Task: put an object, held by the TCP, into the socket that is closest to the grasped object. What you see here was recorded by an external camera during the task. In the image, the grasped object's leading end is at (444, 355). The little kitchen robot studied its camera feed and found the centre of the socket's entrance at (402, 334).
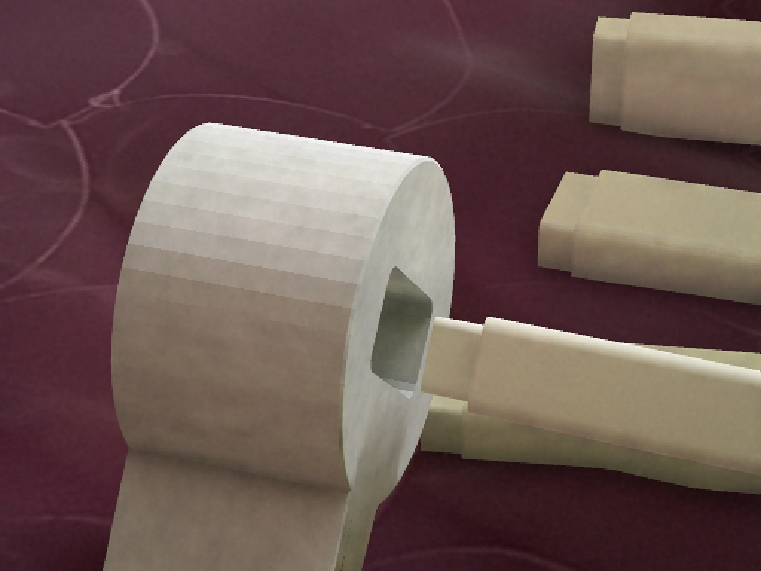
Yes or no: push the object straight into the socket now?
No. Roll the object 9.1° clockwise, as seen from its tail end. Move the object 2.9 mm up in the image. Then guide it straight in.
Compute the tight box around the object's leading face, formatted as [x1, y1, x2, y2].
[419, 316, 467, 392]
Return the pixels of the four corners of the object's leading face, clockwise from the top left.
(434, 316), (467, 322), (453, 392), (419, 391)
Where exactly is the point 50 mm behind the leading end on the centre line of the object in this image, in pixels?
(670, 402)
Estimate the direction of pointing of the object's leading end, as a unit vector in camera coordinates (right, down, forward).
[-0.95, -0.19, 0.26]
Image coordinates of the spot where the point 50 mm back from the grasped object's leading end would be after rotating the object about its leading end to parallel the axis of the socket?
(670, 397)
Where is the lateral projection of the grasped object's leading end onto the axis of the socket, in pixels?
(447, 342)
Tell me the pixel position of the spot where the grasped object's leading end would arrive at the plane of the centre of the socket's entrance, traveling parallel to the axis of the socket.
(400, 347)
